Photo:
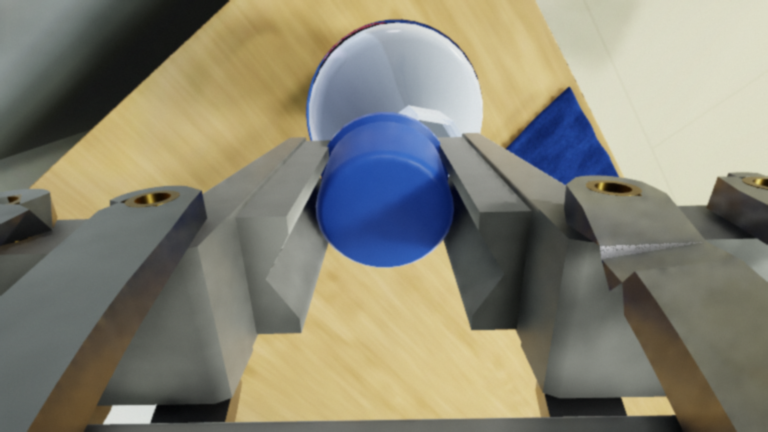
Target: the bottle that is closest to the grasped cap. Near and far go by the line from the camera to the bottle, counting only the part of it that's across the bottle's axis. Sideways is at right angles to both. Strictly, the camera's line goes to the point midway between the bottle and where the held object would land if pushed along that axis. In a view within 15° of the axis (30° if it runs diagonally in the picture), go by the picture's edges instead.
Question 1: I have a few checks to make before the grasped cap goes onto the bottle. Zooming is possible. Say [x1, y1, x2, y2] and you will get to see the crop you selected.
[200, 10, 490, 300]
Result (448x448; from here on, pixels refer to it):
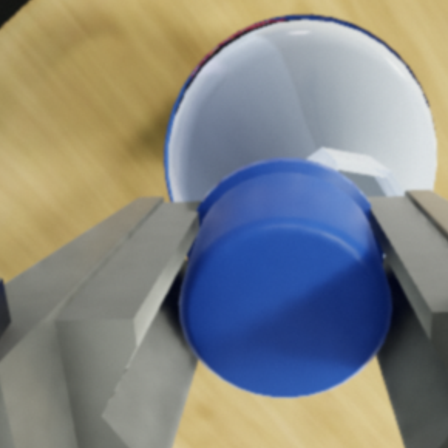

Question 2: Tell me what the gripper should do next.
Swing the grasped cap's rear end 8° right and 5° closer to the camera, pivoting on its leading end. Move the grasped cap 12.3 mm right and 6.9 mm farther from the camera. Then guide it straight on.

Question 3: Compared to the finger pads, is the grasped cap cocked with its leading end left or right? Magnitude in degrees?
0°
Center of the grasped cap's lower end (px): (285, 253)
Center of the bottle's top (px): (349, 232)
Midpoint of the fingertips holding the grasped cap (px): (285, 257)
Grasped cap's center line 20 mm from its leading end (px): (285, 311)
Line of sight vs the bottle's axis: 19°
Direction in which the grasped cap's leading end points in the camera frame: [0.00, -0.52, 0.85]
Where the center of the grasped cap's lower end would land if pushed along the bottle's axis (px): (278, 231)
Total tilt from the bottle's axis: 10°
